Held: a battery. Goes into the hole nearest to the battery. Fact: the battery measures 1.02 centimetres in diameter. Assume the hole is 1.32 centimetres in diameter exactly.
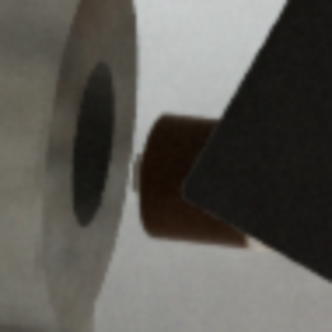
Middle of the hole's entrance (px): [93, 144]
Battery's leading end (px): [136, 173]
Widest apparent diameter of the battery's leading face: 117 px
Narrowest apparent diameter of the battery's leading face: 27 px
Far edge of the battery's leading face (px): [149, 174]
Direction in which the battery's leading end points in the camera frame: [-0.99, -0.11, 0.03]
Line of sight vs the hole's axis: 77°
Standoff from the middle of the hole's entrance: 3.1 mm
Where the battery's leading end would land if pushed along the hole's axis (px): [98, 168]
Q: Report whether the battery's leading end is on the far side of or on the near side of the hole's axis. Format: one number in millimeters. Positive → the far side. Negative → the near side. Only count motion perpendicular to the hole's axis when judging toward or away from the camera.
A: +2.7
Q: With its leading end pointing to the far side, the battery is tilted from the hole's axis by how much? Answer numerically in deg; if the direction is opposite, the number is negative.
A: +1
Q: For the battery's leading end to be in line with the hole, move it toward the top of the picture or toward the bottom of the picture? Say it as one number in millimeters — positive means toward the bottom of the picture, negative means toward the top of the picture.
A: -1.9
